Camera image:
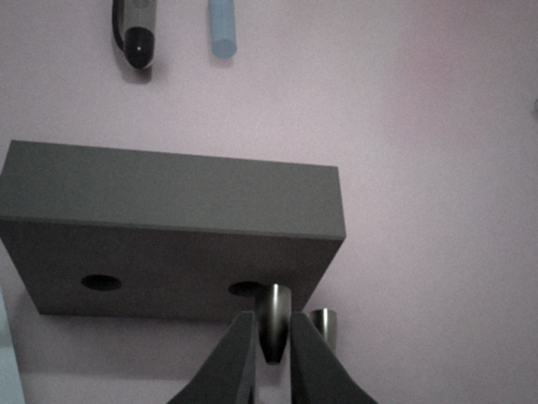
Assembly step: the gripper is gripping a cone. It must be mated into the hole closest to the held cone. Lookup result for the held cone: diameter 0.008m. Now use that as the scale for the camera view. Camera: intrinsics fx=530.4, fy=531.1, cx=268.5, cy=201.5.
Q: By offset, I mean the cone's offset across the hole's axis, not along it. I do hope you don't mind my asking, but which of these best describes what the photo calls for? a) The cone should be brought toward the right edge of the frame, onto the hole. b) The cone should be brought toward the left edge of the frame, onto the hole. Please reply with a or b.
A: b
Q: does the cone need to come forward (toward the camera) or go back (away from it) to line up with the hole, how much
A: back, 4 mm
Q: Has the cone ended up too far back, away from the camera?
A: No
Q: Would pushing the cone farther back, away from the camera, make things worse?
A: No
